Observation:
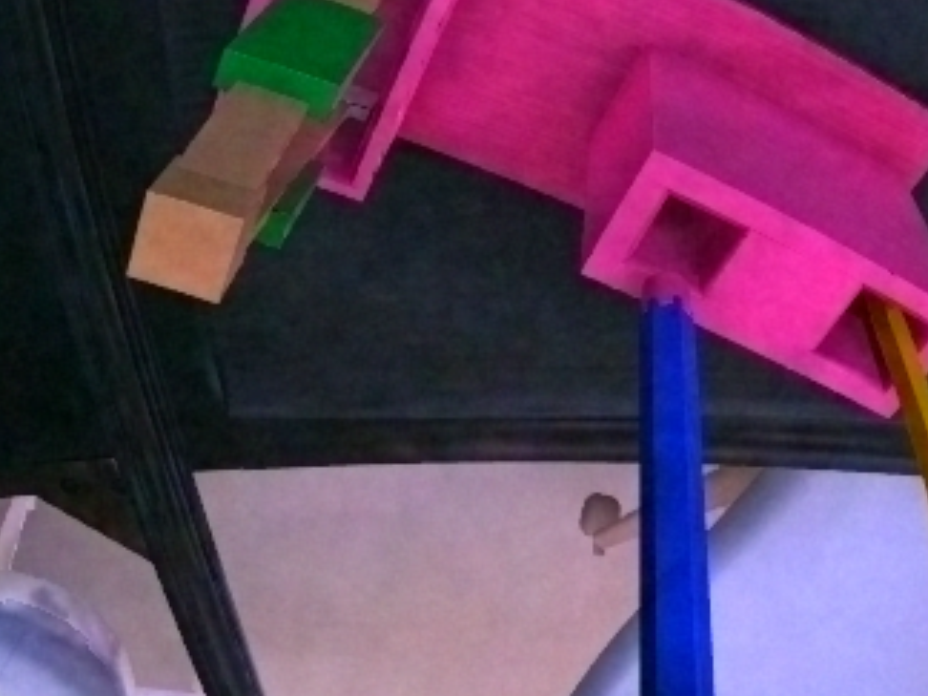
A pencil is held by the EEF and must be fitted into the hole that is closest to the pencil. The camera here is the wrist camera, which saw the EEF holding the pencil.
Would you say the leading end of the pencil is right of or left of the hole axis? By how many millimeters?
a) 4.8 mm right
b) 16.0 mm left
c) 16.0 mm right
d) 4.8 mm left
d
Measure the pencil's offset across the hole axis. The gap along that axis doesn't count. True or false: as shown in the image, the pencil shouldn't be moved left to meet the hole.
True
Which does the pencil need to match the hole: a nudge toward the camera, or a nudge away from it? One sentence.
It needs a nudge toward the camera.
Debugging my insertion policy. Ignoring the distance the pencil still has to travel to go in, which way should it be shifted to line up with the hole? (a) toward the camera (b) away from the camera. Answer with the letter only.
a
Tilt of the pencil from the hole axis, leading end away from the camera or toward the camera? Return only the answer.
Toward
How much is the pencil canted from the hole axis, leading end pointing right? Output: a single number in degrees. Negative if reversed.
1
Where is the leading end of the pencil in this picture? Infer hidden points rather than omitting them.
(665, 288)
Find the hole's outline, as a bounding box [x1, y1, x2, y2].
[622, 189, 748, 297]
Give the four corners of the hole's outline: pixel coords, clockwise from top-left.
(666, 189), (748, 229), (702, 297), (622, 261)
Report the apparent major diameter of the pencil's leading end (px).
49 px
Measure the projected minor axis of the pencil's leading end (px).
39 px
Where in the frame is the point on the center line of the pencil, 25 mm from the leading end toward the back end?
(667, 357)
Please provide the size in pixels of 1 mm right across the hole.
4.7
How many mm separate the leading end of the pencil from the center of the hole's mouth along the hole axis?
6.6 mm
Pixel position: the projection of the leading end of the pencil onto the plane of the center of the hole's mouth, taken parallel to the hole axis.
(664, 274)
